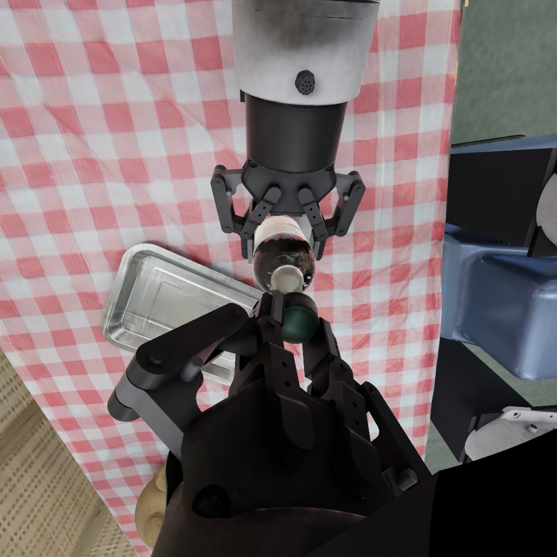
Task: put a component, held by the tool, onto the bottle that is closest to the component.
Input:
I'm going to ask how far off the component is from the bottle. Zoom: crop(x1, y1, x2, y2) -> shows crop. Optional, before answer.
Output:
crop(230, 240, 340, 350)
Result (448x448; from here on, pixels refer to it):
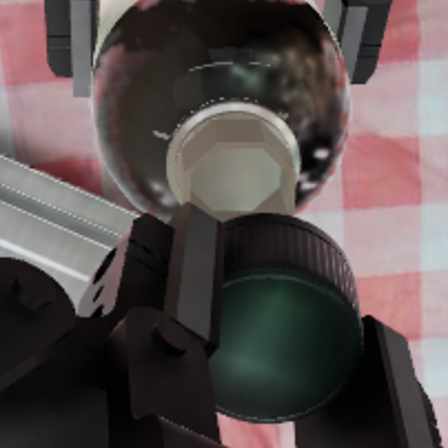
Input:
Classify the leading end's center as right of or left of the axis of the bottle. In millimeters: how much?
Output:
right, 1 mm
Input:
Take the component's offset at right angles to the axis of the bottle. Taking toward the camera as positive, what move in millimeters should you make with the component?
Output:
-2 mm
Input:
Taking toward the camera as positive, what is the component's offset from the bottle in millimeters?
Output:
2 mm
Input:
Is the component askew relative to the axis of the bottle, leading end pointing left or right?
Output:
right
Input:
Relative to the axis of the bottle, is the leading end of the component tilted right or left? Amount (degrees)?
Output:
right, 5°
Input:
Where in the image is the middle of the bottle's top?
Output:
x=239, y=194
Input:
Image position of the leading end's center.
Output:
x=265, y=291
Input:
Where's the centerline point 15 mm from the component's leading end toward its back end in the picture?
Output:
x=267, y=342
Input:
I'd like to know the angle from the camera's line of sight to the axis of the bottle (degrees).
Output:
25°
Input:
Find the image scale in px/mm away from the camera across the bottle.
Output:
4.5
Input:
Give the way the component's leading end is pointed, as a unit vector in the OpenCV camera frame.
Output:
[0.04, -0.41, 0.91]
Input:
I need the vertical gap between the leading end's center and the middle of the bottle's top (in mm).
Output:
44 mm
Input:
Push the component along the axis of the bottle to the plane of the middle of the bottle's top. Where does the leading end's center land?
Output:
x=242, y=185
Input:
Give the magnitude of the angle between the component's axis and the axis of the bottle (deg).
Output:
5°
